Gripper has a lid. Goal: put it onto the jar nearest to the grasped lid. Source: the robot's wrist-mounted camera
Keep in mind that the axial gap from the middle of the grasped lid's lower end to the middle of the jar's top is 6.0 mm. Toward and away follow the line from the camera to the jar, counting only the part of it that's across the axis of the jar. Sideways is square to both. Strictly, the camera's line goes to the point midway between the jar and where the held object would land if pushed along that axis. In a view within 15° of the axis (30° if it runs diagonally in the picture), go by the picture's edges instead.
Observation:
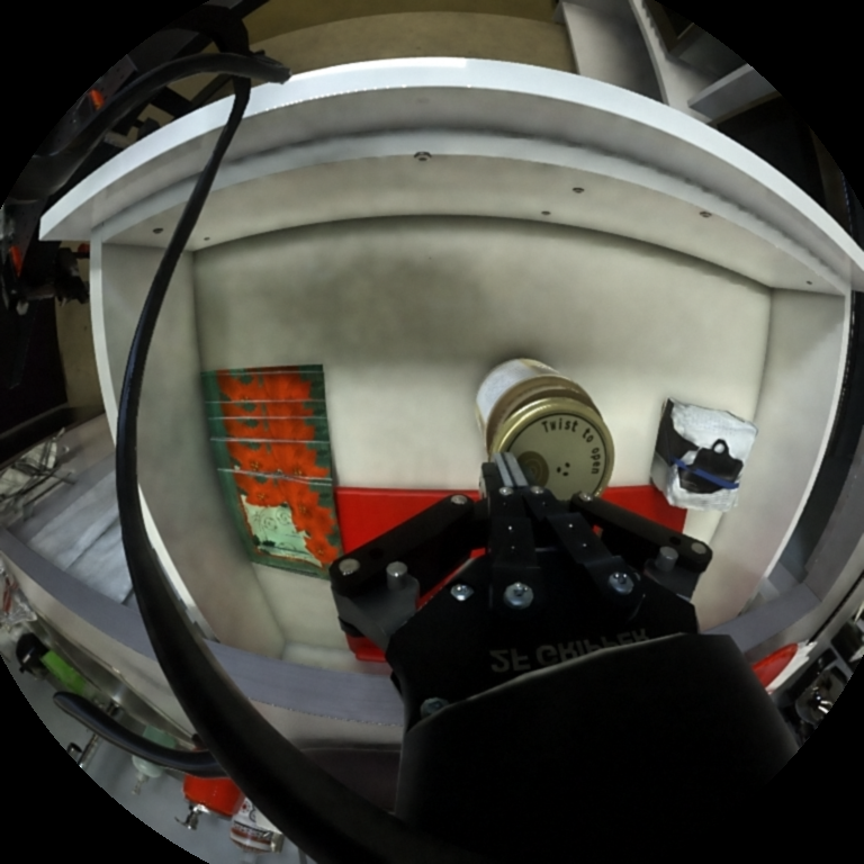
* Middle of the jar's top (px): (553, 446)
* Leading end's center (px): (552, 462)
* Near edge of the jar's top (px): (521, 401)
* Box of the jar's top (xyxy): [495, 388, 605, 496]
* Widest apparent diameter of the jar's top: 117 px
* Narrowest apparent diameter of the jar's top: 101 px
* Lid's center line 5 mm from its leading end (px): (555, 466)
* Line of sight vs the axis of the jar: 30°
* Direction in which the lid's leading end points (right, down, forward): [0.01, -0.27, 0.96]
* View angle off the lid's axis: 29°
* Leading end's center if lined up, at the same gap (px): (557, 451)
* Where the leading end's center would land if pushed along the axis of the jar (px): (548, 458)

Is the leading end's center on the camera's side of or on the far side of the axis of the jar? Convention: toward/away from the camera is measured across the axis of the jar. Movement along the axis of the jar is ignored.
Far side

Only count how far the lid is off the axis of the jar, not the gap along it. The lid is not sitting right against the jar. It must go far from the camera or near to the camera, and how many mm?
Near to the camera, by 4 mm.

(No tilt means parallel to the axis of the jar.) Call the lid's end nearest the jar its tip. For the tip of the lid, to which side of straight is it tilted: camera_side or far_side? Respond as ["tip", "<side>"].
["tip", "far_side"]

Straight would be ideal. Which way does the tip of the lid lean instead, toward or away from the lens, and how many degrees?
Away from the lens, 4°

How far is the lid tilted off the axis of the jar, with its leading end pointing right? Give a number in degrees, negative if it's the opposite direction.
-4

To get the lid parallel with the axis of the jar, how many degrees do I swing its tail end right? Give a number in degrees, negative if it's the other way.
-4
